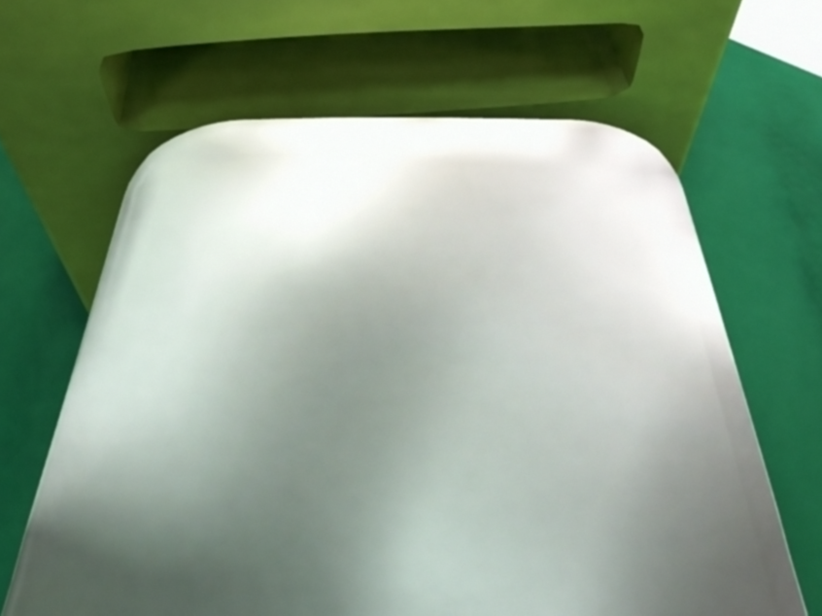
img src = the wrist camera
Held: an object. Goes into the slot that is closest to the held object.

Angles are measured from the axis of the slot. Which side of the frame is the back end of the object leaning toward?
Left
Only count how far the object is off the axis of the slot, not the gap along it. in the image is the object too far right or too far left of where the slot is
too far right
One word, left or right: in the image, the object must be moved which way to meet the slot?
left
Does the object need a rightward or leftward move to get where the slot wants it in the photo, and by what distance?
Leftward, 2 mm
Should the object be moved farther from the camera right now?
No
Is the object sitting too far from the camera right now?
Yes
